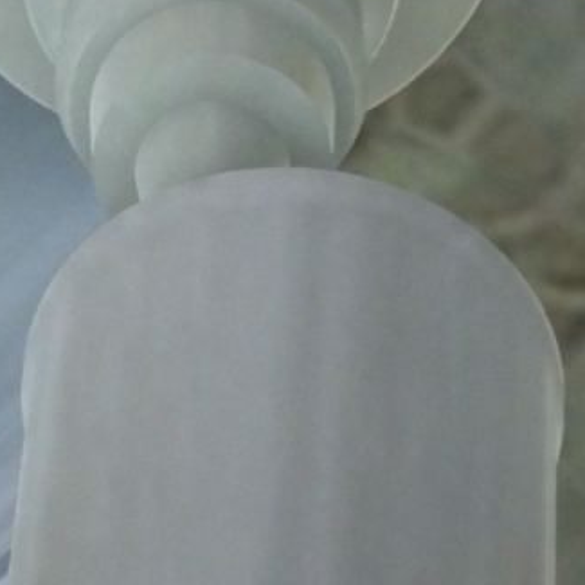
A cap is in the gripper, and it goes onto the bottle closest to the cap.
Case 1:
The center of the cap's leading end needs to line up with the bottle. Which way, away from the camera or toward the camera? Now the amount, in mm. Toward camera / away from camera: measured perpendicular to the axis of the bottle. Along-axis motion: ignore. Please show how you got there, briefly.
Leading end at (292, 386), bottle at (212, 225)
Gap along the axis ≈ 11.4 mm
Pushed straight on, it lands at (287, 259)
Its miss has a component of 35.3 px away from the camera
Scale that way ≈ 17.57 px/mm
Offset = 35.3 / 17.57 = 2.0 mm
So: Toward, 2.0 mm

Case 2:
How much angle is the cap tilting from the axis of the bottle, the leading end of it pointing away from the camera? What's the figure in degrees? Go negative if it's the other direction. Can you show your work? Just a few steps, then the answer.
If it were straight, the cap would be seen about 33° from end-on
It's seen about 39° from end-on
Its rear end leans 39 - 33 = 6° away from the camera, so its leading end points toward the camera
So: -6

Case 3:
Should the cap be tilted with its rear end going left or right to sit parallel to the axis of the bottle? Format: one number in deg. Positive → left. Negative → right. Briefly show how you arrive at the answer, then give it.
Leading end at (292, 386)
10 mm back along its center line: (283, 542)
If it were straight, that would be at (298, 521)
The difference has a component of 15.1 px left
At about 23.77 px/mm, that's 15.1 / 23.77 = 0.6 mm
Its rear end leans asin(0.6 / 10) = 3° that way, so its leading end points right
So: -3
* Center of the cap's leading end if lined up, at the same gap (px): (209, 349)
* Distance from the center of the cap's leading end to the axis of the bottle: 4.3 mm
